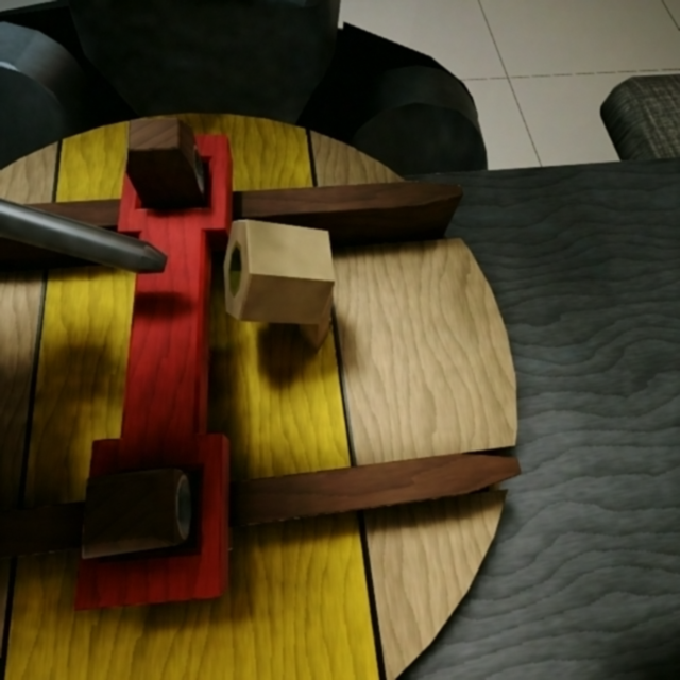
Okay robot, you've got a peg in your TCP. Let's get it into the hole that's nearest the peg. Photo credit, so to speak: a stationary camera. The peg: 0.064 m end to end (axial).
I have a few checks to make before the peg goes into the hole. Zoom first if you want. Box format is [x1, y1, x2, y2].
[0, 90, 330, 420]
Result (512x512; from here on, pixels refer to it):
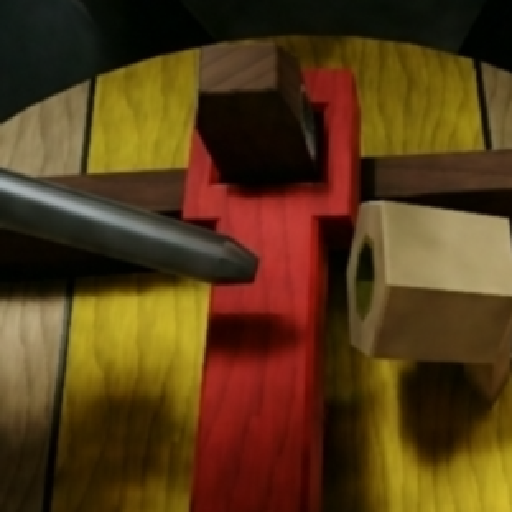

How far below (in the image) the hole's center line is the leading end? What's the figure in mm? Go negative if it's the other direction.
0

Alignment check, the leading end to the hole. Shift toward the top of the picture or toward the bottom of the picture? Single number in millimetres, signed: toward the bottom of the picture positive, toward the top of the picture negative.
0

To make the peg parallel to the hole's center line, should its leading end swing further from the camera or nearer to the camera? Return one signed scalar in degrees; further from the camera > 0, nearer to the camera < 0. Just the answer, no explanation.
6.9

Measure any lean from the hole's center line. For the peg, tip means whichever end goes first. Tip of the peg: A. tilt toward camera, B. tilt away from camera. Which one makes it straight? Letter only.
B

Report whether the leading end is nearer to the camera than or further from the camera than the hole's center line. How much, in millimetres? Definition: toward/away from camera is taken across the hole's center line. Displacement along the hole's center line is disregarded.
3 mm nearer

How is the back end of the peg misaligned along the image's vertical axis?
Tilted up

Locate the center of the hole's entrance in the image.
(364, 277)

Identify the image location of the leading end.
(257, 270)

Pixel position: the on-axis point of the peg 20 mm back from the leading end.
(105, 227)

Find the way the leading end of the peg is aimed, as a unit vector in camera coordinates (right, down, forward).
[0.90, 0.24, 0.36]

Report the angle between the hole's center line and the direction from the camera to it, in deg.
76.6

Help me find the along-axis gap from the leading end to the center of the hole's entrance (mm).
17

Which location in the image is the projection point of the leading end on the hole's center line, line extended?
(255, 267)

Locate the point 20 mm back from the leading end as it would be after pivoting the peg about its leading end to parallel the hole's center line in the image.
(99, 256)

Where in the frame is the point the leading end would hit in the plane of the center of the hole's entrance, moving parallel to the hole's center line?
(368, 280)
